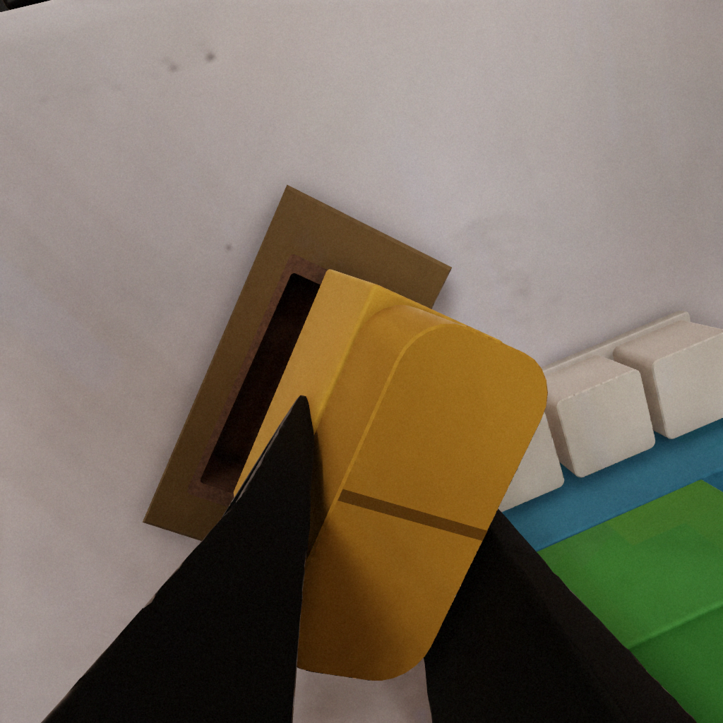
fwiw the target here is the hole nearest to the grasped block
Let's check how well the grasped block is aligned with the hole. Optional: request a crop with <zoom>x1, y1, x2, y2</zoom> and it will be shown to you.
<zoom>60, 130, 480, 550</zoom>
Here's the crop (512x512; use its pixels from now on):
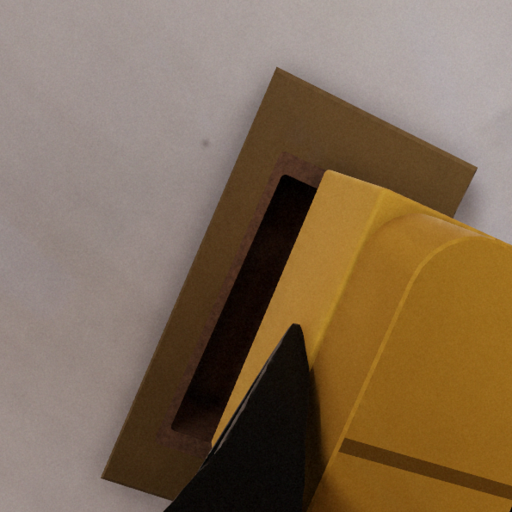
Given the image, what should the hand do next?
Tilt the grasped block's rear end 7° left, pivoting on its leading end. Move the grasped block 8.7 mm left and 1.5 mm to the far side. Then guide it straight in.
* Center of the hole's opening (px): (290,331)
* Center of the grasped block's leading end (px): (331,332)
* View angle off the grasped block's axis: 22°
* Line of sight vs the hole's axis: 18°
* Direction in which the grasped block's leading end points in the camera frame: [-0.28, -0.23, 0.93]
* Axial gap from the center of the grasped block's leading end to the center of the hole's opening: 10.8 mm
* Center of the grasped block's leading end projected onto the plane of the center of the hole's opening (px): (326,317)
